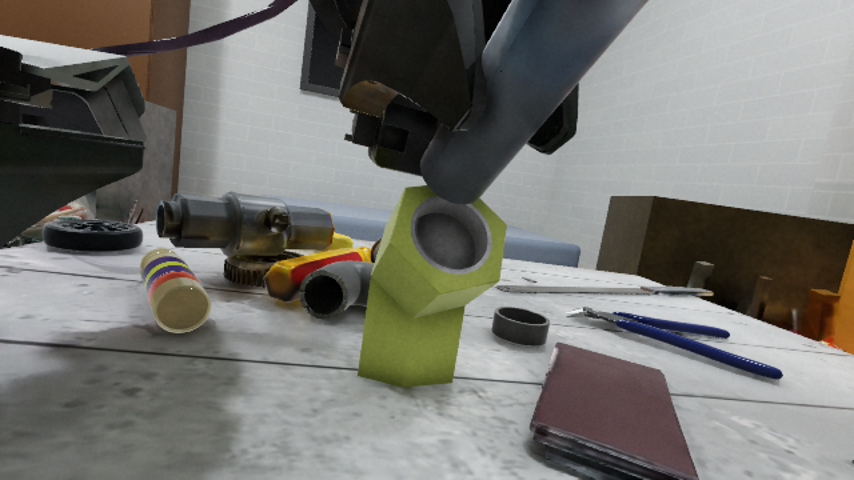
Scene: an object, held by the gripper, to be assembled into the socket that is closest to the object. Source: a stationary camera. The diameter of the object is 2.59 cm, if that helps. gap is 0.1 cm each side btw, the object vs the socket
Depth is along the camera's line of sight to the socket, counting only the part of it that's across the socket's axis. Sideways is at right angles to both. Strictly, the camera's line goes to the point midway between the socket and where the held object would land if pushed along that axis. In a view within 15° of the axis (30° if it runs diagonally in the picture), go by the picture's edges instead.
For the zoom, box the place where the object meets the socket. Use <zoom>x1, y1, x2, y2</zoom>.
<zoom>290, 0, 730, 440</zoom>
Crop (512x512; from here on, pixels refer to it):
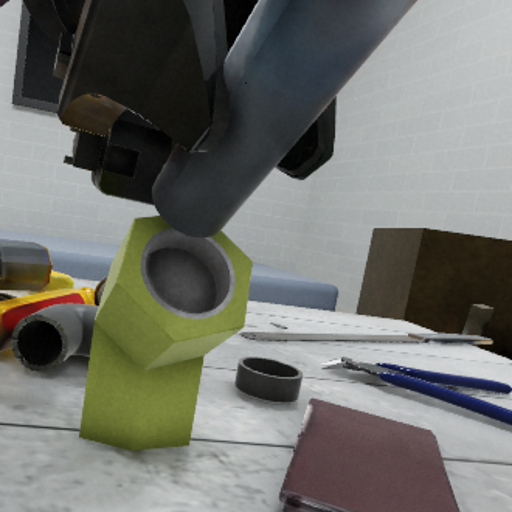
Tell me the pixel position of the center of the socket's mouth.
(189, 271)
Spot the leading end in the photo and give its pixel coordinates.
(189, 204)
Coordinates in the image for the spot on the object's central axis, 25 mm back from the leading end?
(228, 149)
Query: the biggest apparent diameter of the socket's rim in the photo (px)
91
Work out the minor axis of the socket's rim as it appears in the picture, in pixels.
75
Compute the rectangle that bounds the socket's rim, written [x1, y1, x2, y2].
[146, 231, 230, 313]
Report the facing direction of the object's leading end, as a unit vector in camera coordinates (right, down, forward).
[-0.37, 0.47, 0.80]
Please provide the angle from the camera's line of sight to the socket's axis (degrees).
34
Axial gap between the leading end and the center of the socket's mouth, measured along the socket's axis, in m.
0.0058 m
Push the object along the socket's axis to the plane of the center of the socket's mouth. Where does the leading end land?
(183, 213)
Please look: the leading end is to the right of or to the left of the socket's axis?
Left
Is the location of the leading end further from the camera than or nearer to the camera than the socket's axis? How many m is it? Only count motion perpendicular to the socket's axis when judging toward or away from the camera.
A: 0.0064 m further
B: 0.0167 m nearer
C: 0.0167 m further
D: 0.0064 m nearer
C
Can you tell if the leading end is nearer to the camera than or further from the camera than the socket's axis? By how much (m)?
0.0167 m further
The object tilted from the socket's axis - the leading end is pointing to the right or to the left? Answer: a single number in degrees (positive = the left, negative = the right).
1
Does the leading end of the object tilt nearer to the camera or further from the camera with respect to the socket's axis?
Nearer
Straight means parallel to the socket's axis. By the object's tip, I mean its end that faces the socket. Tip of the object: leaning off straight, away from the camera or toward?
Toward
